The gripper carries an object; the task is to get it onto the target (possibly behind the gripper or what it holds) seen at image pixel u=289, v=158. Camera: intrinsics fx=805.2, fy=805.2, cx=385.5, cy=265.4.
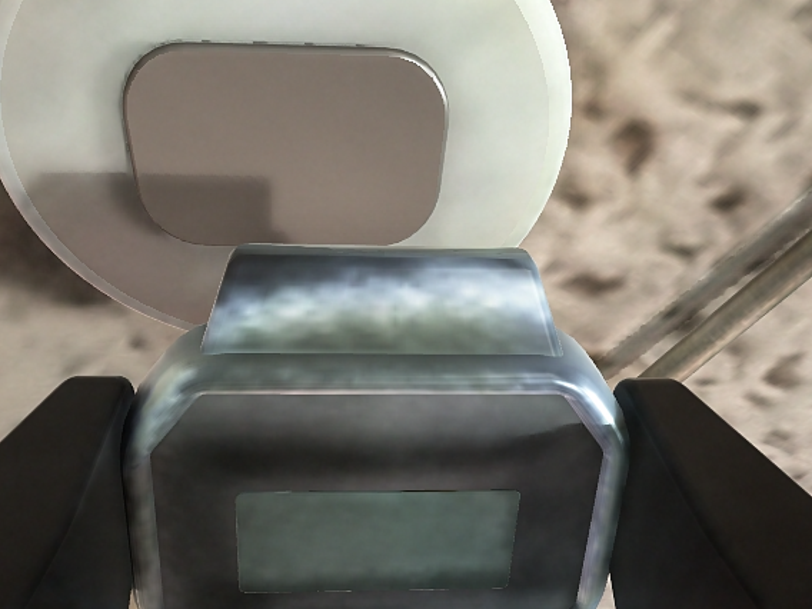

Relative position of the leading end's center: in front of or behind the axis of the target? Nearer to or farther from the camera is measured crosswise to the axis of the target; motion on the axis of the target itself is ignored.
behind
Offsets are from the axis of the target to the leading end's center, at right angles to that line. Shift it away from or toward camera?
Toward
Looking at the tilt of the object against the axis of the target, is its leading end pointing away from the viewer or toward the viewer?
away
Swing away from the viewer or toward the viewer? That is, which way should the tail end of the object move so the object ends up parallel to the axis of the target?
away
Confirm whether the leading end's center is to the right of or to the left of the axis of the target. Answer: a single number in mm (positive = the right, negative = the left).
+7.0
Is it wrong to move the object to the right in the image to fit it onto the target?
Yes
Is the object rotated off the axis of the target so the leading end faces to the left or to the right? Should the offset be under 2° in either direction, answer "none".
none
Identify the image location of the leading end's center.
(372, 470)
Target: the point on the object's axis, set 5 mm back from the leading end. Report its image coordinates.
(376, 514)
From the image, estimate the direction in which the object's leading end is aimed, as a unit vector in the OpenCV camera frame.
[-0.06, -0.40, 0.91]
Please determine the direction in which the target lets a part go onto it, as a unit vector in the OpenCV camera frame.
[-0.06, -0.66, 0.75]
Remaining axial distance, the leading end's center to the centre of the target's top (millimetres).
28.6 mm
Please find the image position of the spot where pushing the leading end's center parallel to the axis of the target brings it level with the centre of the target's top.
(360, 236)
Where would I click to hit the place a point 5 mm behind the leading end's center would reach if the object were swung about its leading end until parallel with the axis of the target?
(376, 528)
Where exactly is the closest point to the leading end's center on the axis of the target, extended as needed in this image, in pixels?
(277, 391)
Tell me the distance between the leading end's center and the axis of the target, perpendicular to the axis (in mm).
11.9 mm
